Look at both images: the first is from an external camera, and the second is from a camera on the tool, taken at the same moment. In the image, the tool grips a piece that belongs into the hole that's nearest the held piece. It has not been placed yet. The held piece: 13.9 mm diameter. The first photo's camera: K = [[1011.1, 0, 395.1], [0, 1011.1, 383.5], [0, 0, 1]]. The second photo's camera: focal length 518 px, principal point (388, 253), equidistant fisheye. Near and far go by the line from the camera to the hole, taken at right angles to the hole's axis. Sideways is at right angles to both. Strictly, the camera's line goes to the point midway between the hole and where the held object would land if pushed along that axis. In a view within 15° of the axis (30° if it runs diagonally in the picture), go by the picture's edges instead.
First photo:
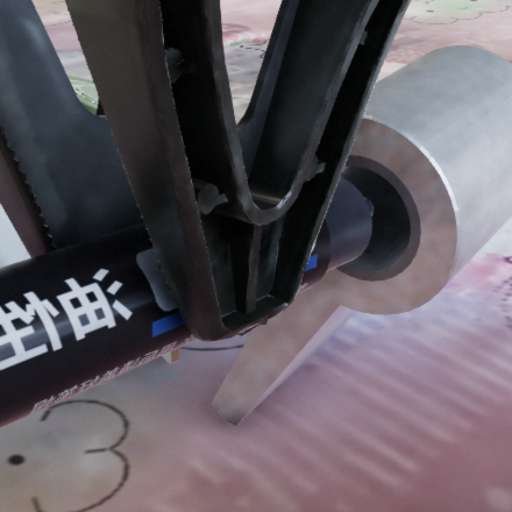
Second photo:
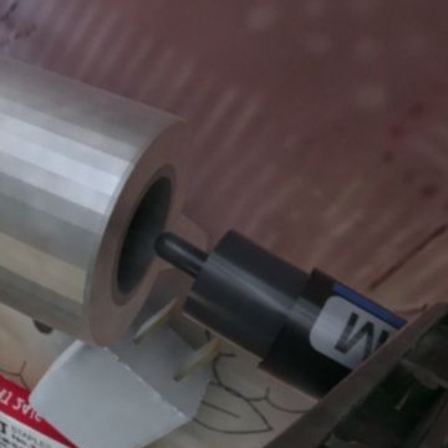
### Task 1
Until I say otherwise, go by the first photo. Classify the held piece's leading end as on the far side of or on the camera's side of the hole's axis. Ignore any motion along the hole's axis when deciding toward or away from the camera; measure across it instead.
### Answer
Camera's side
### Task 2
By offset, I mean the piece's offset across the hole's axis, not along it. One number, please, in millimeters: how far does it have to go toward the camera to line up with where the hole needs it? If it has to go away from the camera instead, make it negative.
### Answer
-4.4 mm
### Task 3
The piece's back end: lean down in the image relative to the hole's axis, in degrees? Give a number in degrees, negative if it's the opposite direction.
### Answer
-10
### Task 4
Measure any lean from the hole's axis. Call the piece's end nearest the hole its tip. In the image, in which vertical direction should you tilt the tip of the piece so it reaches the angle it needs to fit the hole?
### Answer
Up
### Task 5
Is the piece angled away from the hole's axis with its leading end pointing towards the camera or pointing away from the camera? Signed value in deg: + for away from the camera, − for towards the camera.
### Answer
-1
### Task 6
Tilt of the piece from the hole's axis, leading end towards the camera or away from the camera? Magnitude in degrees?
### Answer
Towards, 1°
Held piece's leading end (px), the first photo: (368, 206)
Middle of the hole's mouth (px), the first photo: (360, 220)
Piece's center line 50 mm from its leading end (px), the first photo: (91, 312)
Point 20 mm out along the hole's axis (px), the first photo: (289, 276)
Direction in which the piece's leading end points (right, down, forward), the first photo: [0.54, -0.35, 0.76]
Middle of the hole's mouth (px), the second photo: (145, 235)
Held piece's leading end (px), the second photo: (155, 238)
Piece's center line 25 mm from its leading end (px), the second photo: (336, 345)
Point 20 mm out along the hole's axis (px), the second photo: (290, 291)
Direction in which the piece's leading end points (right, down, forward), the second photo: [-0.85, -0.51, -0.13]
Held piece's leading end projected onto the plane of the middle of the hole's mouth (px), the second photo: (136, 230)
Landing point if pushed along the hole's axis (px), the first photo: (376, 200)
